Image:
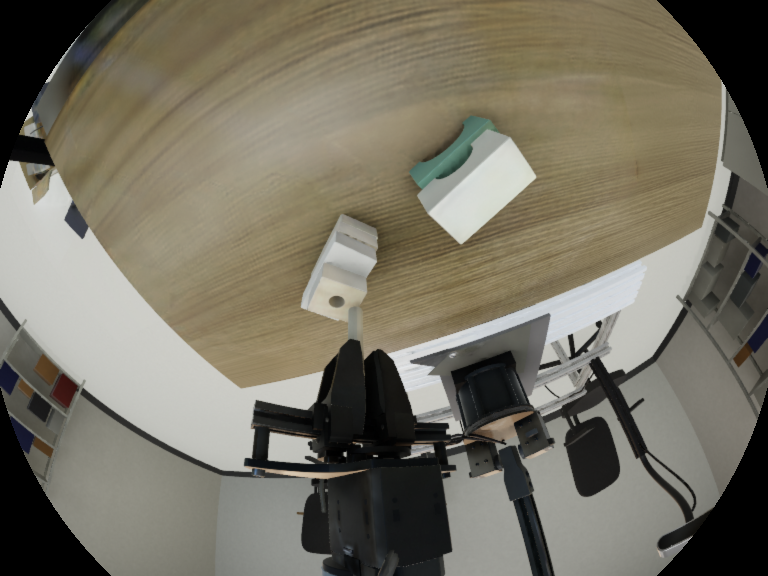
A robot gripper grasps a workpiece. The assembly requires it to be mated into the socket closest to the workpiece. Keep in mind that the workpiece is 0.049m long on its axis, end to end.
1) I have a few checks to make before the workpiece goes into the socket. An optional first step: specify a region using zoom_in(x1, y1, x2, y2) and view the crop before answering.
zoom_in(290, 270, 390, 370)
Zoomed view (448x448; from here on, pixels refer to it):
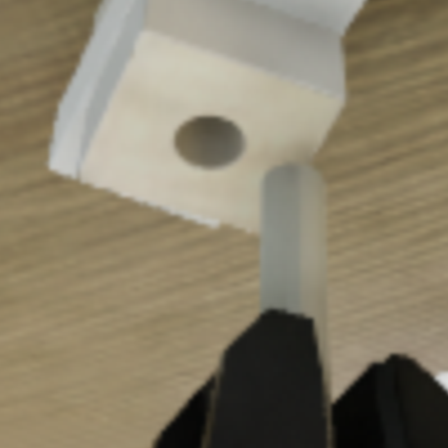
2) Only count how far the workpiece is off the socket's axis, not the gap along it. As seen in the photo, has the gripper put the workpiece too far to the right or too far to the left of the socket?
It has put it too far to the right.
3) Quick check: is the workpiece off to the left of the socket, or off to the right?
It's off to the right.
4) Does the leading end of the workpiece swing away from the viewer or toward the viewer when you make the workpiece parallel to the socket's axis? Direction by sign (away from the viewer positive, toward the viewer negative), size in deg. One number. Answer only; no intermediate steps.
+7
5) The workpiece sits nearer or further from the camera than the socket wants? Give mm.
Further, 4 mm.
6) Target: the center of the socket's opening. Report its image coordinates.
(209, 143)
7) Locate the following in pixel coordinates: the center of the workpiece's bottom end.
(293, 183)
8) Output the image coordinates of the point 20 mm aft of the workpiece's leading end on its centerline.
(293, 304)
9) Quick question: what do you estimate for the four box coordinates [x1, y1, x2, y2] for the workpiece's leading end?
[261, 162, 324, 202]
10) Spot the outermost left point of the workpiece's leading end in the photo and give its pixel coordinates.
(261, 182)
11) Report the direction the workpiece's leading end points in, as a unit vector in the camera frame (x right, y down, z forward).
[-0.07, -0.72, 0.69]
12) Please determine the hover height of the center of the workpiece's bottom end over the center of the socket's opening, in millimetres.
4 mm
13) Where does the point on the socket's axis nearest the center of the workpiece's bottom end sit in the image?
(208, 163)
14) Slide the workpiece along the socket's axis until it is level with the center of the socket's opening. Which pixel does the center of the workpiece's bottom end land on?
(292, 163)
